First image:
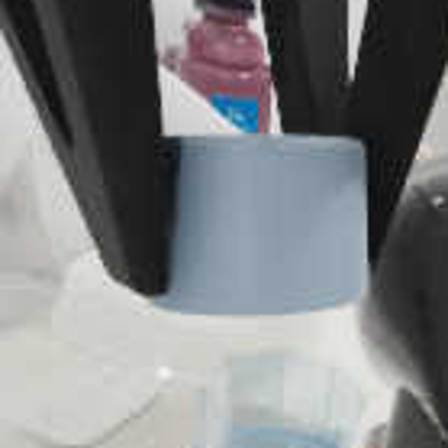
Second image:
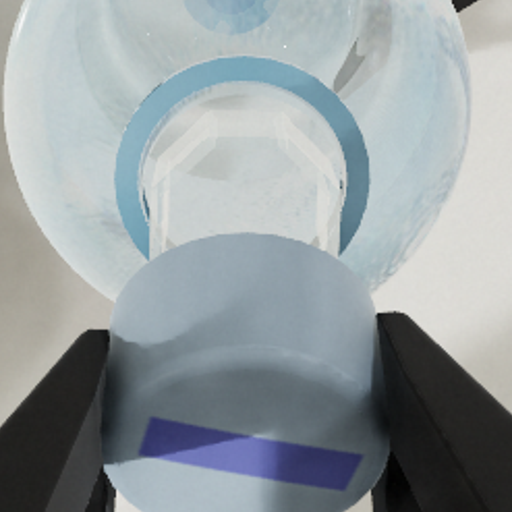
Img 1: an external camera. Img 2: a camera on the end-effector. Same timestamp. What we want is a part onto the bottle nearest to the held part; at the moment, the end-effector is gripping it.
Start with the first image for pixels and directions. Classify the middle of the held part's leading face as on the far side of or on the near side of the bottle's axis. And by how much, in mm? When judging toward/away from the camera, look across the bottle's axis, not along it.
Far side, 8.6 mm
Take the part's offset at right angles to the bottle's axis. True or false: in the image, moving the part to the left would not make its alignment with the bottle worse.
False
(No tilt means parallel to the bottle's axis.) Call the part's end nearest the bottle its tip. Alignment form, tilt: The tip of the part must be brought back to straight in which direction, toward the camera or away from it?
The tip must be brought back 15.4° away from the camera.
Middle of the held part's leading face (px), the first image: (259, 293)
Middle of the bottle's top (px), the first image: (286, 391)
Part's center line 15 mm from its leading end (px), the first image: (249, 162)
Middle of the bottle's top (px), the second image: (245, 228)
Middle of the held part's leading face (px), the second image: (243, 339)
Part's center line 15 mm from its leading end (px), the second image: (245, 441)
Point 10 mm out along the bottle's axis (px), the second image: (246, 259)
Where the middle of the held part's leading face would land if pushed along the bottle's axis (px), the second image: (242, 307)
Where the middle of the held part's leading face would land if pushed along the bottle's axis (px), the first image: (256, 354)
